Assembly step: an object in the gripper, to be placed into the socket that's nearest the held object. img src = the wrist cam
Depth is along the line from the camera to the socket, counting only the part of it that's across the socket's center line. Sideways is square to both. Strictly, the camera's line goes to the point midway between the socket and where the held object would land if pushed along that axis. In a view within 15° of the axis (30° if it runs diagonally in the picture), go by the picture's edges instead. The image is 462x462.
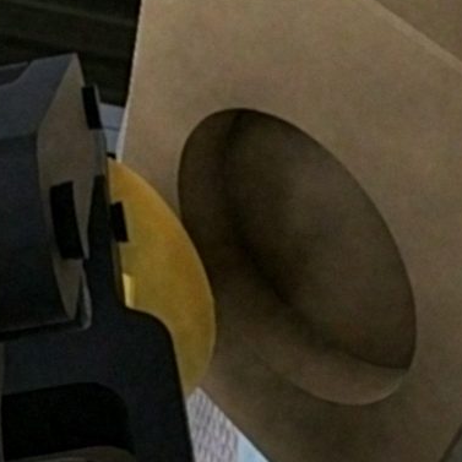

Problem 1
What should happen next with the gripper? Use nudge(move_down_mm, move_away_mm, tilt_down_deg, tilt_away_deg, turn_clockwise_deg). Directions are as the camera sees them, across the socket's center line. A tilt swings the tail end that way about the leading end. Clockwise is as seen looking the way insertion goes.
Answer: nudge(11.0, -22.1, 0, -1, 0)
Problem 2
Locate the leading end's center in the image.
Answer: (145, 257)
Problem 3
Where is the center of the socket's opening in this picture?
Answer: (284, 258)
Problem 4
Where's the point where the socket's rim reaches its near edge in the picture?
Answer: (378, 209)
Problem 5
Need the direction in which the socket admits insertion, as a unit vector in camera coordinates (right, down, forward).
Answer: [0.79, -0.38, 0.49]
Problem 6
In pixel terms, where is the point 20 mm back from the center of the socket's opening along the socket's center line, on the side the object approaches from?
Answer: (183, 321)
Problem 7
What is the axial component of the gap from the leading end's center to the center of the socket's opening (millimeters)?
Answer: 8.3 mm
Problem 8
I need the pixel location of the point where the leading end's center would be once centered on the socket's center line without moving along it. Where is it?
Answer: (243, 283)
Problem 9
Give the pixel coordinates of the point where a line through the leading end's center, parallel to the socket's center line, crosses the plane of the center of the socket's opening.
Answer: (183, 236)
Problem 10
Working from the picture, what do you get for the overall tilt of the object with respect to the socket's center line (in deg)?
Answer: 1°
